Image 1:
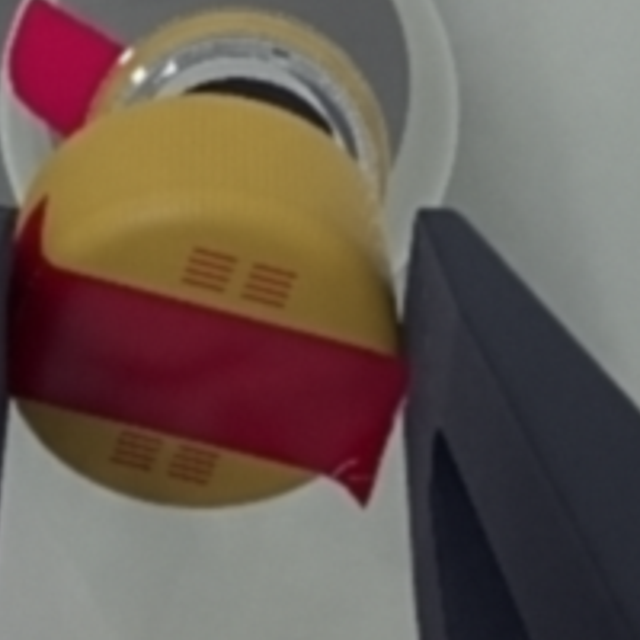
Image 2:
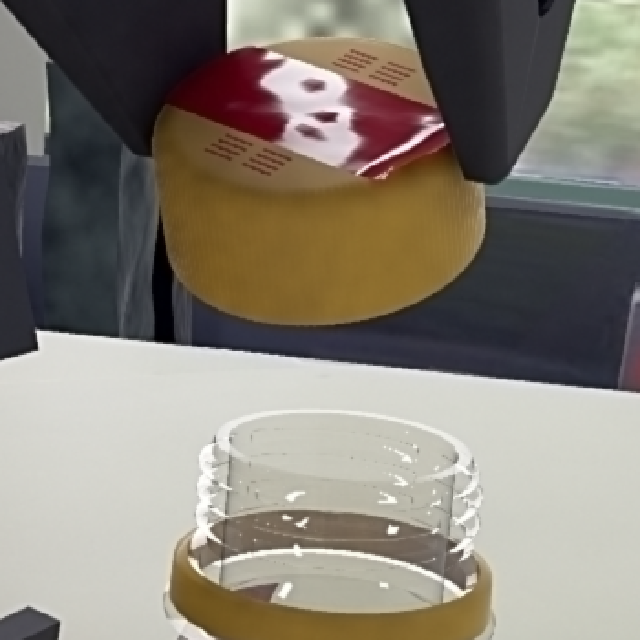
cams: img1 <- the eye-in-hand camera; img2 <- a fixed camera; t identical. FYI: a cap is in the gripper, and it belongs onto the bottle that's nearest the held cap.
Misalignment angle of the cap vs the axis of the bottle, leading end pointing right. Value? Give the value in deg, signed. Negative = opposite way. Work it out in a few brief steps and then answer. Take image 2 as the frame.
Leading end at x=326, y=229
10 mm back along its center line: x=315, y=137
If it were straight, that would be at x=333, y=122
The difference has a component of 16.2 px left
At about 11.01 px/mm, that's 16.2 / 11.01 = 1.5 mm
Its rear end leans asin(1.5 / 10) = 9° that way, so its leading end points right
Answer: 9
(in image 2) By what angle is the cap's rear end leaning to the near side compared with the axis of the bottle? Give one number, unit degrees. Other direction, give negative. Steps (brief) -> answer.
If it were straight, the cap would be seen about 80° from end-on
It's seen about 56° from end-on
Its rear end leans 80 - 56 = 24° to the near side, so its leading end points to the far side
Answer: 24
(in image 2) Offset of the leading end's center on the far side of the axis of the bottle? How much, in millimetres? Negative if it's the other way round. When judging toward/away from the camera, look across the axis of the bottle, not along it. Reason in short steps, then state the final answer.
Leading end at x=326, y=229, bottle at x=344, y=443
Gap along the axis ≈ 20.4 mm
Pushed straight on, it lands at x=311, y=438
Its miss has a component of 2.8 px to the far side
Scale that way ≈ 2.97 px/mm
Offset = 2.8 / 2.97 = 0.9 mm
Answer: 0.9
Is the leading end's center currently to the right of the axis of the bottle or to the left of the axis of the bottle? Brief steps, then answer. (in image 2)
Leading end at x=326, y=229, bottle at x=344, y=443
Gap along the axis ≈ 20.4 mm
Pushed straight on, it lands at x=311, y=438
Its miss has a component of 33.5 px left
Scale that way ≈ 10.49 px/mm
Offset = 33.5 / 10.49 = 3.2 mm
Answer: Left
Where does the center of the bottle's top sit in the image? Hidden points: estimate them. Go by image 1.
x=238, y=194
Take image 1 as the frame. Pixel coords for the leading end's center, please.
x=201, y=250
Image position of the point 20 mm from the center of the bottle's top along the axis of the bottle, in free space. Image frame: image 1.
x=242, y=246
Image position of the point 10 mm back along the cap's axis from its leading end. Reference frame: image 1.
x=200, y=341
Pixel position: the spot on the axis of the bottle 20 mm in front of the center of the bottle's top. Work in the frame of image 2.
x=359, y=237
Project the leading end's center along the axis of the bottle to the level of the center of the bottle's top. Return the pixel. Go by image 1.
x=203, y=197
